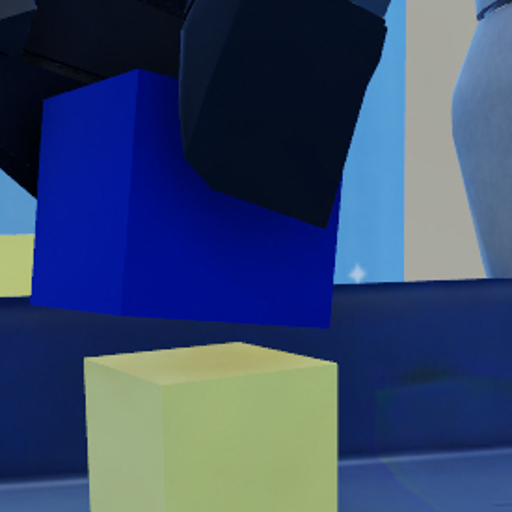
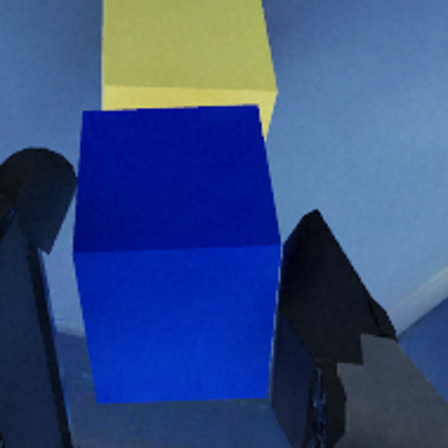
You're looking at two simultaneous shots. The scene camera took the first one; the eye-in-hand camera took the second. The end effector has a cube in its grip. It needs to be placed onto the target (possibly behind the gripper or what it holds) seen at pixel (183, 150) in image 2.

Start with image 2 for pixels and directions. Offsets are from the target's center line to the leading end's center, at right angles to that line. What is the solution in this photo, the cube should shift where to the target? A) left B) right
B

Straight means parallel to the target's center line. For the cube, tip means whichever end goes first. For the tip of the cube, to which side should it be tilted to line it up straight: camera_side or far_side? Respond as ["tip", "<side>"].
["tip", "camera_side"]

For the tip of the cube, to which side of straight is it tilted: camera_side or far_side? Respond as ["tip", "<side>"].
["tip", "far_side"]

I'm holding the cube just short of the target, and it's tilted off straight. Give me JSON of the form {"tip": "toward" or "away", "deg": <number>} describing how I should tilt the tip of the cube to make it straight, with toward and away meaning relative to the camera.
{"tip": "toward", "deg": 8}

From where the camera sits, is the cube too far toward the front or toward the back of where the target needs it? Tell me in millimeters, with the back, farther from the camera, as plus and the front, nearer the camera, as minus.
+3.0 mm

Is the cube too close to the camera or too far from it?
Too far

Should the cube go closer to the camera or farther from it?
Closer

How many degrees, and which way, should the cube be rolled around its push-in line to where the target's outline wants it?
6° clockwise.

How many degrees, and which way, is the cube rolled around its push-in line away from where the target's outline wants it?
6° counterclockwise.

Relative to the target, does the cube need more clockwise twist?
Yes.
